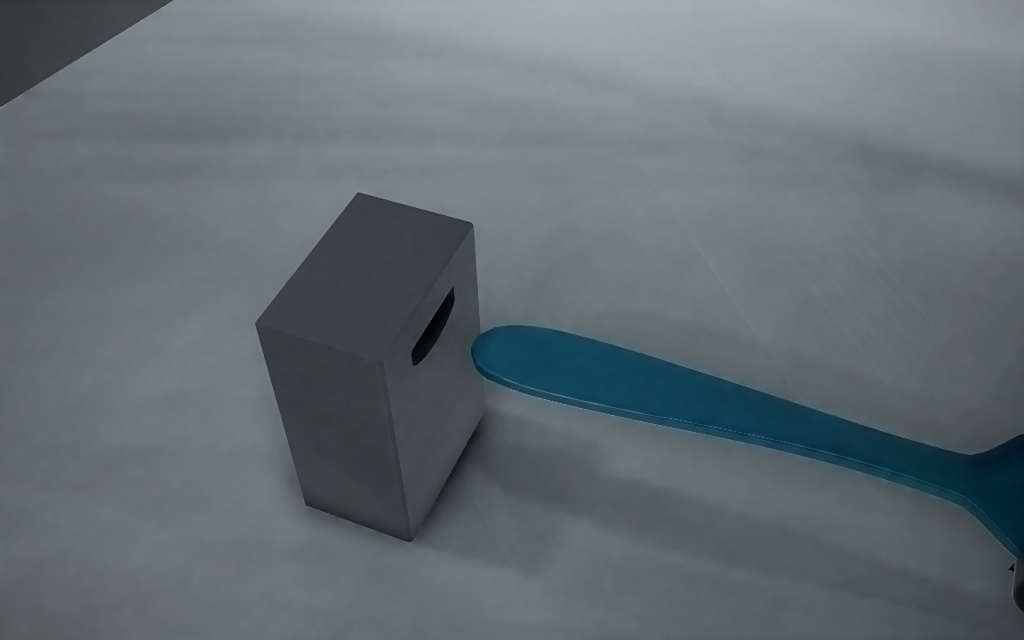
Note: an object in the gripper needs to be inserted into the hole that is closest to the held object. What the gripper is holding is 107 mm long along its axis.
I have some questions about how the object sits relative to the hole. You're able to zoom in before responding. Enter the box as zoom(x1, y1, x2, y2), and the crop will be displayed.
zoom(340, 80, 850, 590)
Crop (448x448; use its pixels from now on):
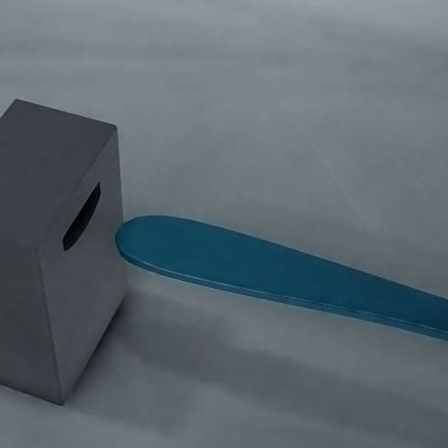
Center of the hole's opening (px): [82, 219]
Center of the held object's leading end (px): [118, 233]
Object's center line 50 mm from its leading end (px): [403, 317]
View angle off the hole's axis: 70°
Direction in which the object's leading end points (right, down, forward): [-0.94, -0.27, 0.22]
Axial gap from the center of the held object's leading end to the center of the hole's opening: 0.0042 m
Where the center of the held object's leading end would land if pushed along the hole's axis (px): [96, 227]
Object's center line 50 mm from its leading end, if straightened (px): [403, 319]
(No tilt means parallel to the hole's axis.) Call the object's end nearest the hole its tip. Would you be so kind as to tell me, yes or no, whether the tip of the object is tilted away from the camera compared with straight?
No
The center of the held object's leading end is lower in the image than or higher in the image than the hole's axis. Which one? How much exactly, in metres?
Lower, 0.0005 m
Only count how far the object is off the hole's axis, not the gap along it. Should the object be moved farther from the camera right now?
No
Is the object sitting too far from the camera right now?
Yes
